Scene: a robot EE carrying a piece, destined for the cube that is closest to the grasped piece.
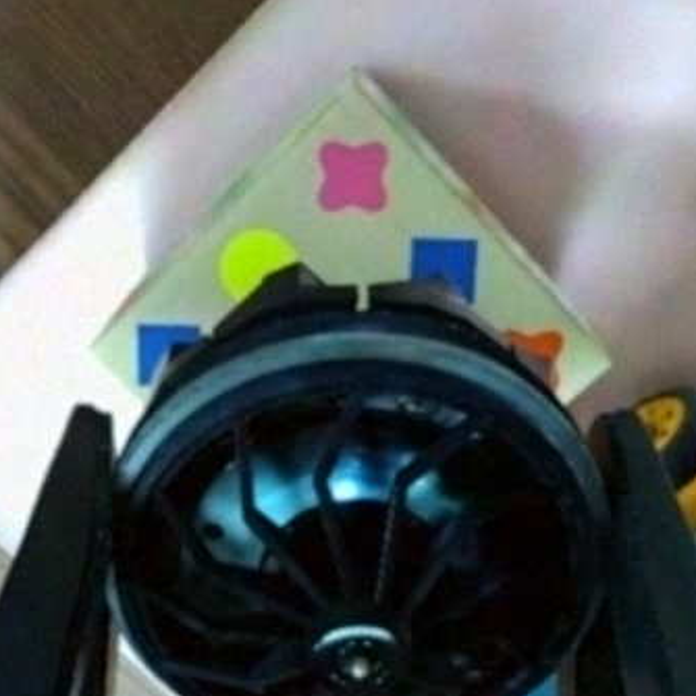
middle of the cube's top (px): (348, 359)
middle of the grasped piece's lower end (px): (353, 447)
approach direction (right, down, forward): [0.03, -0.35, 0.94]
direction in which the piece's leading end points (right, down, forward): [0.00, -0.55, 0.84]
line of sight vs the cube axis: 15 degrees
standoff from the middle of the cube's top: 40.2 mm
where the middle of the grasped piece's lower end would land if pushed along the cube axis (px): (351, 357)
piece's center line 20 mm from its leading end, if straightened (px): (353, 512)
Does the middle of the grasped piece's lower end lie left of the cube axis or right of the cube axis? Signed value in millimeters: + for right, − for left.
0.5
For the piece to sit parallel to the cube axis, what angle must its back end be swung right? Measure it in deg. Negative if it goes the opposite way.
-1
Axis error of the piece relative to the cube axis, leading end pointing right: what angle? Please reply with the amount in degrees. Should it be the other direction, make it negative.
-1
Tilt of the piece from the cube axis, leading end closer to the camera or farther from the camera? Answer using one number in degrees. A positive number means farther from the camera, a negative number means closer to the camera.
-12
